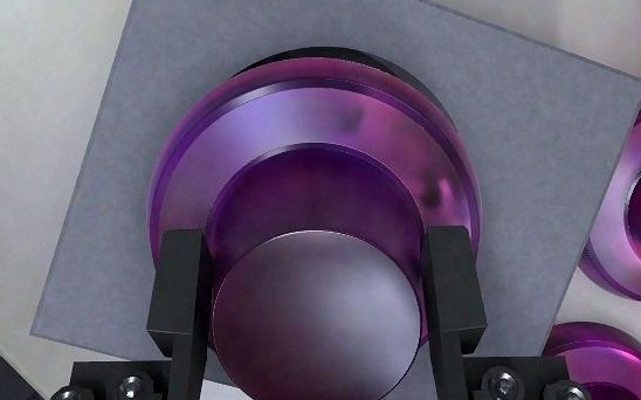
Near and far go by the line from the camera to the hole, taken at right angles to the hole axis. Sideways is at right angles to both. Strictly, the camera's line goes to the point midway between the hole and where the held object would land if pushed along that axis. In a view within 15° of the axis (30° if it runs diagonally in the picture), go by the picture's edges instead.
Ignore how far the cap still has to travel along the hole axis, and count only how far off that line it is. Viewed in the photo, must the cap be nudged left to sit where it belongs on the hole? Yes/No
No
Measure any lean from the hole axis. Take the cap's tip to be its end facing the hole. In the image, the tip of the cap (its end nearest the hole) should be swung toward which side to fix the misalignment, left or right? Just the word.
left
